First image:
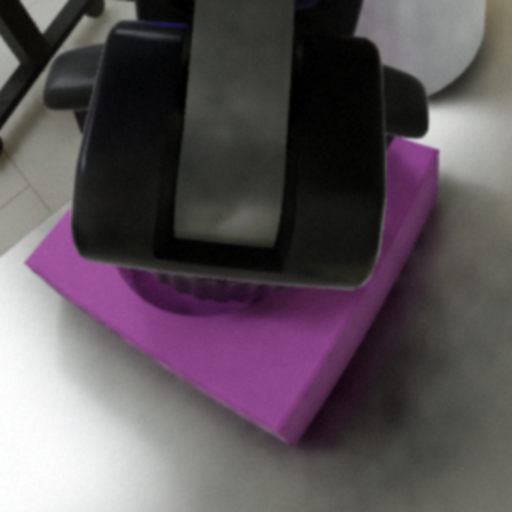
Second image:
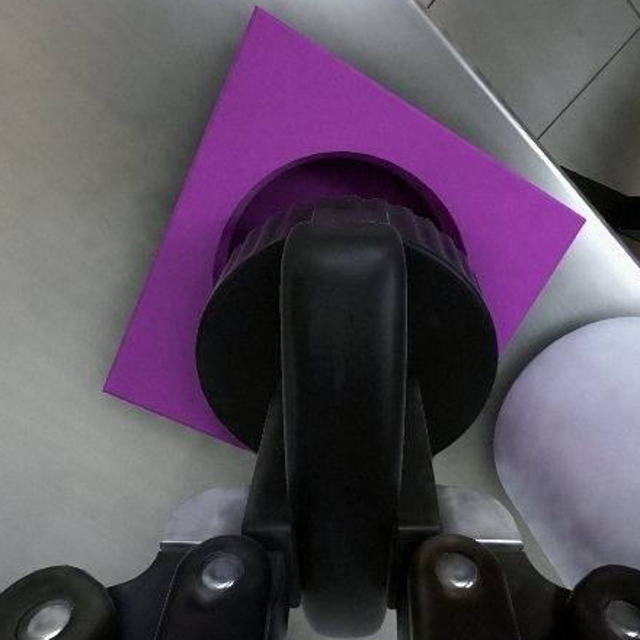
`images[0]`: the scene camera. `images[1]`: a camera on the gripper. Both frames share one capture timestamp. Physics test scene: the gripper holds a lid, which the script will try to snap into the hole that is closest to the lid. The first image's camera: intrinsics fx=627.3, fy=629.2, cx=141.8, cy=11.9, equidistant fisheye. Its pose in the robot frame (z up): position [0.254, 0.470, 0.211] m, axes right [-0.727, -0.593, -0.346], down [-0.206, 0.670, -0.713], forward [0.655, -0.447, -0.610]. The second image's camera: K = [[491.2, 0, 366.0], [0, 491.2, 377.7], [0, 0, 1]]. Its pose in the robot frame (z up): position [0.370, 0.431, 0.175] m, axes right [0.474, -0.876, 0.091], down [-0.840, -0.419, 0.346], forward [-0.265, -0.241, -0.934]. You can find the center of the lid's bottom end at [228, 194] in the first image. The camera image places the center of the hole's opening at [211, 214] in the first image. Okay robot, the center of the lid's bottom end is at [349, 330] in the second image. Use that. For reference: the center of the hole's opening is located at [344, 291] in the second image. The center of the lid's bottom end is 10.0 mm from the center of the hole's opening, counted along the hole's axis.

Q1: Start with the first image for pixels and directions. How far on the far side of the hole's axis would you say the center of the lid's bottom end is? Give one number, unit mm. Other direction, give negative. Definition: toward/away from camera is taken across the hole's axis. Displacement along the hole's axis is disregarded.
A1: -3
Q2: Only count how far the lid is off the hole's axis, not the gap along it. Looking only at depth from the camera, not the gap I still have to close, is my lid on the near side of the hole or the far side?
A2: It's on the near side.
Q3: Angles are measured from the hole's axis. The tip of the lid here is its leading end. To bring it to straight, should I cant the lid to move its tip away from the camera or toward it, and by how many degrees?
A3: Tip toward the camera, 12°
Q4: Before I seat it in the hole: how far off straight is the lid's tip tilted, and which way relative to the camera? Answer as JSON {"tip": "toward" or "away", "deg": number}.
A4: {"tip": "away", "deg": 12}
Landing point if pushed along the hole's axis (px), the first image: [235, 210]
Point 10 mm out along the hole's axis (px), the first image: [202, 198]
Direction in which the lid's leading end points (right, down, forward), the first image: [0.09, 0.67, 0.74]
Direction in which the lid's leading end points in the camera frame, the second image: [-0.01, -0.60, 0.80]
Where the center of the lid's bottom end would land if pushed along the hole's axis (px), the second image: [347, 320]
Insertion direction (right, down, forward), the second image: [-0.09, -0.35, 0.93]
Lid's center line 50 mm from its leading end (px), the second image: [345, 474]
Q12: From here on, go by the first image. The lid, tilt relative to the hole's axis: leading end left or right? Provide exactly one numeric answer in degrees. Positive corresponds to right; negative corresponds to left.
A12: -12
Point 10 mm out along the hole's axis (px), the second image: [346, 299]
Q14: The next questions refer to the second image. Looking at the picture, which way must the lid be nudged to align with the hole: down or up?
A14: Up
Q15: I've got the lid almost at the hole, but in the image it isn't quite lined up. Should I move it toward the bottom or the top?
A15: top
